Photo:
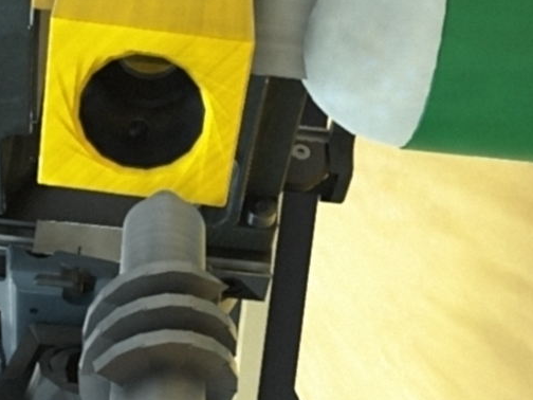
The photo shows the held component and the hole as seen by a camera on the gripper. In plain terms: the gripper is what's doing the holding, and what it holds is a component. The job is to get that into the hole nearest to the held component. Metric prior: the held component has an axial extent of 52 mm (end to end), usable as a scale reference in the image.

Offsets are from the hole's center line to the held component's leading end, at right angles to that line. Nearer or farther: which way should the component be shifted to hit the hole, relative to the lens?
Farther
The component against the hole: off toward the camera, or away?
toward the camera
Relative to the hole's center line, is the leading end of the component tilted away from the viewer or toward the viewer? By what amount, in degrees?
4° toward
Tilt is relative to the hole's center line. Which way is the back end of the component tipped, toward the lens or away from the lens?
Away from the lens
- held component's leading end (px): (165, 199)
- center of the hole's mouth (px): (140, 115)
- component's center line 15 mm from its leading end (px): (161, 310)
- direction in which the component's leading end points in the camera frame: [0.05, -0.66, 0.75]
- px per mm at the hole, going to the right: 9.9
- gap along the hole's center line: 19 mm
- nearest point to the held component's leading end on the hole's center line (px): (131, 214)
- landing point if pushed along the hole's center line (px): (170, 101)
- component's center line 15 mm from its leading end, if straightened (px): (160, 298)
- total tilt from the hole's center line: 4°
